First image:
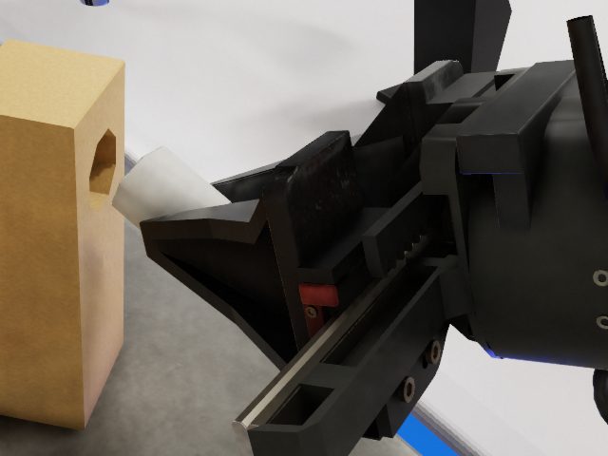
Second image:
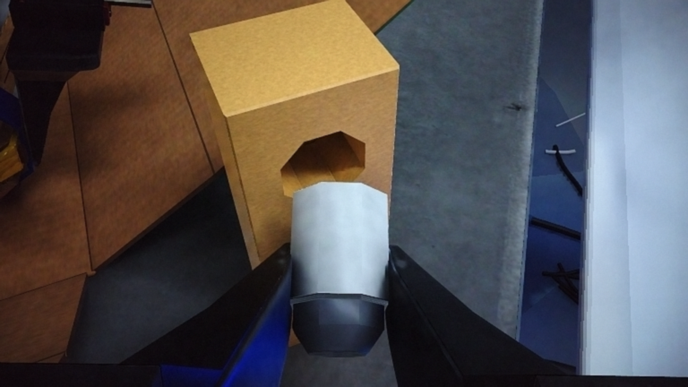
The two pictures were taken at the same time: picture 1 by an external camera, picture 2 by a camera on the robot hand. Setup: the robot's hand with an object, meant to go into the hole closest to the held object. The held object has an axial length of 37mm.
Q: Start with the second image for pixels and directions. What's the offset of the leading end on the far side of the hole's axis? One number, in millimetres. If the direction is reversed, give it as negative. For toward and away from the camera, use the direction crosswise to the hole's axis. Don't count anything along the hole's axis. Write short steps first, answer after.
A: The second image: leading end at (339, 198), hole at (324, 169)
The first image: leading end at (140, 177), hole at (103, 170)
Let g be the gap along the axis, d the offset away from the second image's camera, and s the offset to the right in the second image
s ≈ -0.3 mm
In the second image it looks 8.2 mm out along the axis: 0.76 g + 0.66 d = 8.2
In the first image it looks 0.0 mm across the axis (down is positive): 0.62 d - 0.78 s = 0.0
Solving: g = 11.1 mm, d = -0.4 mm
=> -0.4
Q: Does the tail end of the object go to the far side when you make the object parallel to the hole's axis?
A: no
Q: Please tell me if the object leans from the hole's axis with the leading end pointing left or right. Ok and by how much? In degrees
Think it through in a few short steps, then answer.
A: Leading end at (339, 198)
30 mm back along its center line: (338, 322)
If it were straight, that would be at (394, 297)
The difference has a component of 63.8 px left
At about 4.58 px/mm, that's 63.8 / 4.58 = 13.9 mm
Its tail end leans asin(13.9 / 30) = 28° that way, so its leading end points right
=> 28 degrees right
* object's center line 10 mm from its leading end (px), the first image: (166, 199)
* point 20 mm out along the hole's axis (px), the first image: (171, 183)
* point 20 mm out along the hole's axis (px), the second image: (355, 225)
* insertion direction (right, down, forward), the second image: [-0.39, -0.69, 0.61]
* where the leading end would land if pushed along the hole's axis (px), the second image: (323, 169)
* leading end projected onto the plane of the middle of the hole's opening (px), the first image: (102, 170)
